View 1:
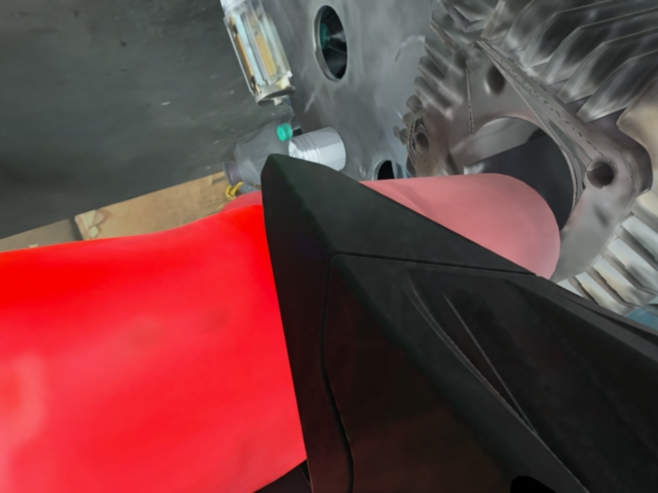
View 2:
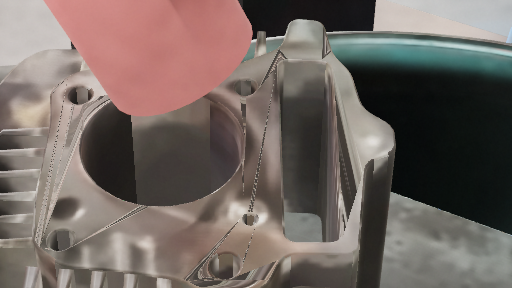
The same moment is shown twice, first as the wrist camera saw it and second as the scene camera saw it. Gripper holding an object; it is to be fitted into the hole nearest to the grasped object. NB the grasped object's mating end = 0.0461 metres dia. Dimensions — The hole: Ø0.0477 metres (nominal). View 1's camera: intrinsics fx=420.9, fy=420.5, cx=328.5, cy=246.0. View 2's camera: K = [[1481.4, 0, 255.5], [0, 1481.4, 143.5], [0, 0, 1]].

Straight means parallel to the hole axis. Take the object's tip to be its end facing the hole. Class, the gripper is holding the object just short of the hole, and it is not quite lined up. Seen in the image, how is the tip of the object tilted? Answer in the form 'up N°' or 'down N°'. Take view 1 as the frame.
down 3.4°

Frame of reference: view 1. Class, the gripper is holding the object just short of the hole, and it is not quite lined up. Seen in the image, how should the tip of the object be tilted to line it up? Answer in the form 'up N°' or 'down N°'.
up 3.4°

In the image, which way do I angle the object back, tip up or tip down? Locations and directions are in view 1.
Tip up

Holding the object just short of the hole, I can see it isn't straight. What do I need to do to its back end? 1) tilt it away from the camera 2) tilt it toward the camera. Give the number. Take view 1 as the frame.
1

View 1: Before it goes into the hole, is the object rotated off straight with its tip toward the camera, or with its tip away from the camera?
It's rotated with its tip away from the camera.

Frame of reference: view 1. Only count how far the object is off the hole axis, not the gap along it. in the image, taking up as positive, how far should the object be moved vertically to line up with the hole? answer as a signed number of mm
+14.7 mm

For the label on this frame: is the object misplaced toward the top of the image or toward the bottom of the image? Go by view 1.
Bottom
